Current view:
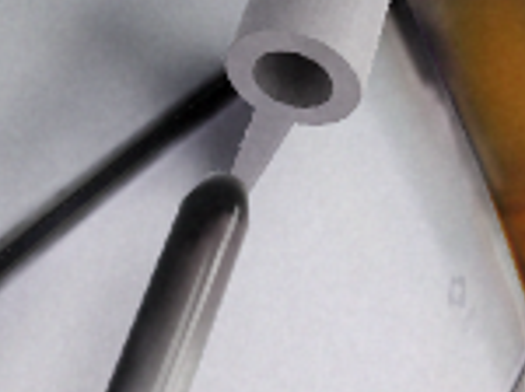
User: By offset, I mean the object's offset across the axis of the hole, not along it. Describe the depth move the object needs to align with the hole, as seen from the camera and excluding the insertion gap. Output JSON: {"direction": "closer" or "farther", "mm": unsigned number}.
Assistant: {"direction": "closer", "mm": 3.7}
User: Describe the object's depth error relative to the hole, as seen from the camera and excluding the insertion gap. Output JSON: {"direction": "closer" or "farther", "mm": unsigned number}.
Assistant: {"direction": "farther", "mm": 3.7}
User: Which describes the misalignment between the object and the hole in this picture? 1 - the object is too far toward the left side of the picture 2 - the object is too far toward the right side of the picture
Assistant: 1
